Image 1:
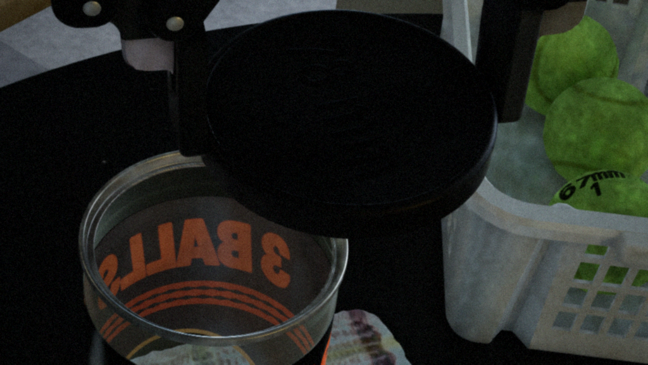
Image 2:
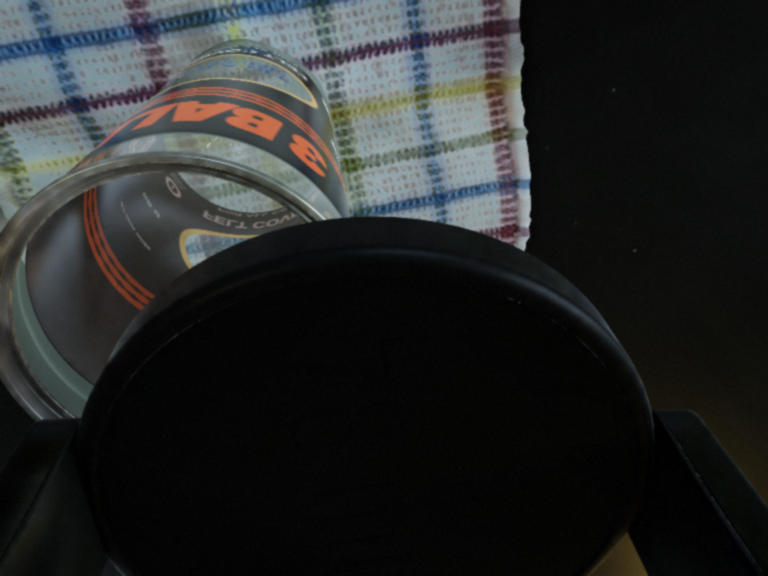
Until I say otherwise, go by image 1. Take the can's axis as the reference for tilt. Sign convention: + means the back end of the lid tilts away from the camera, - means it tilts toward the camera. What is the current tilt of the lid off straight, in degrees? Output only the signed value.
-4

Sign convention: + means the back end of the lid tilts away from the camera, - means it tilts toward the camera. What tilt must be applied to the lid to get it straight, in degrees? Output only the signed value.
+4

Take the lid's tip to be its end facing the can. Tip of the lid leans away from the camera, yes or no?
Yes

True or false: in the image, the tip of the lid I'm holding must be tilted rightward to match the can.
False

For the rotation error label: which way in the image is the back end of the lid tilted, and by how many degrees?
Left, 3°

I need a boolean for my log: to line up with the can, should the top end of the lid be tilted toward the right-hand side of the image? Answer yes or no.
yes

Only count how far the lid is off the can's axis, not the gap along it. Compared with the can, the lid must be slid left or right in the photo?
Left

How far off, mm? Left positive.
-31 mm

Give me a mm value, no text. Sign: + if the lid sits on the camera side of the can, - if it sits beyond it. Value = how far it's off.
-10

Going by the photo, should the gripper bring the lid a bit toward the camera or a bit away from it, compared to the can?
A bit toward the camera, 10 mm.

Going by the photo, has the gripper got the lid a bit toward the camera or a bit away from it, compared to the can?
A bit away from the camera, 10 mm.
